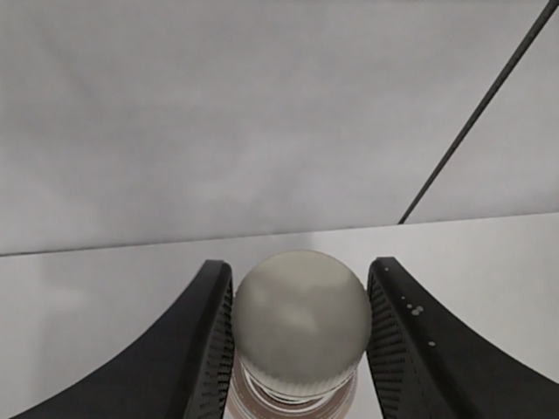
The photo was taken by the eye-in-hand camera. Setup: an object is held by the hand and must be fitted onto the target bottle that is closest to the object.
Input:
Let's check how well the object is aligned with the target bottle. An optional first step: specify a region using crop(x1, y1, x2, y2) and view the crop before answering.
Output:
crop(160, 149, 430, 419)
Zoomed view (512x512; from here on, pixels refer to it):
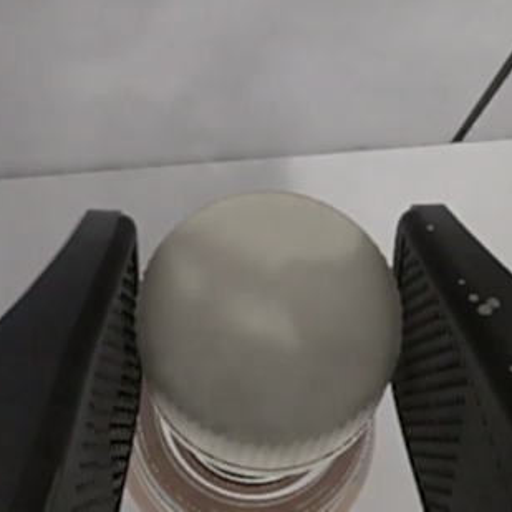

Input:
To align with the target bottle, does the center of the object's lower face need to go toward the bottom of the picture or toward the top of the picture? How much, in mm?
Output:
5.6 mm down

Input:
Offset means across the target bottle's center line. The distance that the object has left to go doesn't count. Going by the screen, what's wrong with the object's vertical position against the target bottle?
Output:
It's high
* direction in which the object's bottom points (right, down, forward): [0.00, 0.52, 0.86]

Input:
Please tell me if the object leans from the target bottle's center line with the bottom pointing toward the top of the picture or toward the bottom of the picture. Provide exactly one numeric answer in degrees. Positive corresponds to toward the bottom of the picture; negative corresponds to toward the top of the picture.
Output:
11

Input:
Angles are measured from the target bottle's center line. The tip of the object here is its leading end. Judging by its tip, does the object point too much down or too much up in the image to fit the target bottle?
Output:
down
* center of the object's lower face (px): [265, 348]
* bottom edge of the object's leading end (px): [267, 477]

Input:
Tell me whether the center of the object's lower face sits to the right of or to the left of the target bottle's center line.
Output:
right

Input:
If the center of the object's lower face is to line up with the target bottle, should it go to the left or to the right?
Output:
left
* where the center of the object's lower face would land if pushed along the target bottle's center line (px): [264, 351]
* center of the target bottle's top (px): [254, 395]
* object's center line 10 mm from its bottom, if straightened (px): [268, 338]
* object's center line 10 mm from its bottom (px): [267, 322]
